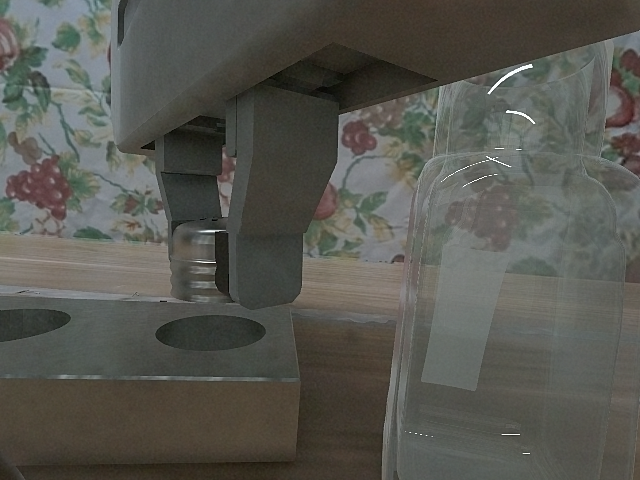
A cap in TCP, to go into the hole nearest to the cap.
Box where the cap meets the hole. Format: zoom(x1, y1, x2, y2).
zoom(140, 210, 350, 420)
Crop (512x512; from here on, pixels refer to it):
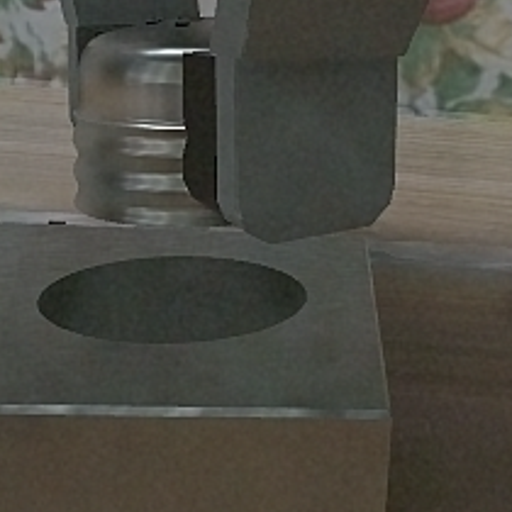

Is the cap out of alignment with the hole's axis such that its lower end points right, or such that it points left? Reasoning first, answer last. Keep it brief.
Lower end at [211, 191]
20 mm back along its center line: [209, 36]
If it were straight, that would be at [219, 36]
The difference has a component of 10.2 px left
At about 8.17 px/mm, that's 10.2 / 8.17 = 1.2 mm
Its rear end leans asin(1.2 / 20) = 3° that way, so its lower end points right
Answer: right

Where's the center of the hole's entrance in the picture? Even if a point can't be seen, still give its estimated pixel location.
[177, 293]

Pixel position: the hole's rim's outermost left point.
[39, 295]

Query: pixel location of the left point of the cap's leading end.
[75, 198]

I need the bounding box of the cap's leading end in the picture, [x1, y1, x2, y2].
[73, 165, 339, 227]

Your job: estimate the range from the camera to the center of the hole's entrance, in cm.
12.2 cm

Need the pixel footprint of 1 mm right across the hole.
8.0

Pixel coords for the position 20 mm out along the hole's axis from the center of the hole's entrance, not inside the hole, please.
[185, 142]

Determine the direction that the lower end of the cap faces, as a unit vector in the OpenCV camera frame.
[-0.02, 0.99, 0.10]

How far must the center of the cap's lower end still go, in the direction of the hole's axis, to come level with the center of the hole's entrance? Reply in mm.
14.1 mm

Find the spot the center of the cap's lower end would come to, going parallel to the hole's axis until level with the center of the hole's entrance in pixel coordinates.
[205, 298]
